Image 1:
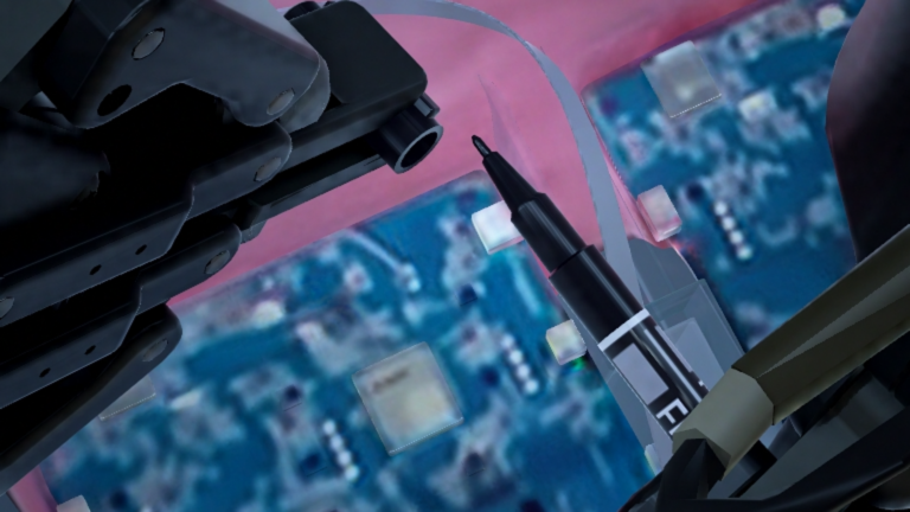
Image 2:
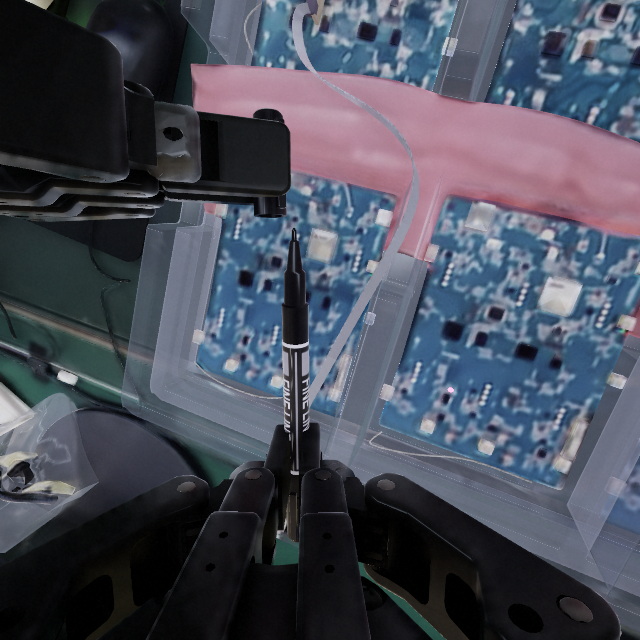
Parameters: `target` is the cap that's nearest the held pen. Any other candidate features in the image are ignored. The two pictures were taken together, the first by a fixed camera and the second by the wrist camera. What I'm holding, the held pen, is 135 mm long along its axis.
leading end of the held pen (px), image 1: (472, 135)
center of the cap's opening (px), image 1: (418, 149)
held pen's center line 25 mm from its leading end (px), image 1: (565, 254)
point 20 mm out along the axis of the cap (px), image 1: (498, 234)
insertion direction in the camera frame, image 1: [-0.66, -0.70, 0.27]
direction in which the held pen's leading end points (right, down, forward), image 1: [-0.61, -0.79, 0.10]
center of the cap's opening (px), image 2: (270, 215)
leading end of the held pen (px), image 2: (294, 227)
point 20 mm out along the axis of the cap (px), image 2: (271, 275)
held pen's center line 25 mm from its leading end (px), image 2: (294, 300)
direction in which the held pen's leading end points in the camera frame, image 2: [0.01, -0.94, -0.33]
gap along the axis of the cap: 4 mm
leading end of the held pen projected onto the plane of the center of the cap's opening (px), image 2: (294, 214)
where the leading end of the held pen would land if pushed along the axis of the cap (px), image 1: (456, 118)
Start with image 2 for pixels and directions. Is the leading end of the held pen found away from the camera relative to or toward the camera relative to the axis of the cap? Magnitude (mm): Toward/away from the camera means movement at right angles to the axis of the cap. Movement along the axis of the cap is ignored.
toward, 3 mm
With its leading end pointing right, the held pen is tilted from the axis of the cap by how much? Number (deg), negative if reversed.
-1.1
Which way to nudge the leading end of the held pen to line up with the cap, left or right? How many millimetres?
left, 8 mm
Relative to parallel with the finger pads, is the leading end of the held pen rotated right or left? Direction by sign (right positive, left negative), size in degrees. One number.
0.8
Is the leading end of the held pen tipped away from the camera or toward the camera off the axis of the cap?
toward
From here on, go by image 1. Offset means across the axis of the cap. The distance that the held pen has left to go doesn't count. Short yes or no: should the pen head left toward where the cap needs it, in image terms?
Yes
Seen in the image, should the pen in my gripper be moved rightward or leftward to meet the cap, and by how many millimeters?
Leftward, 8 mm
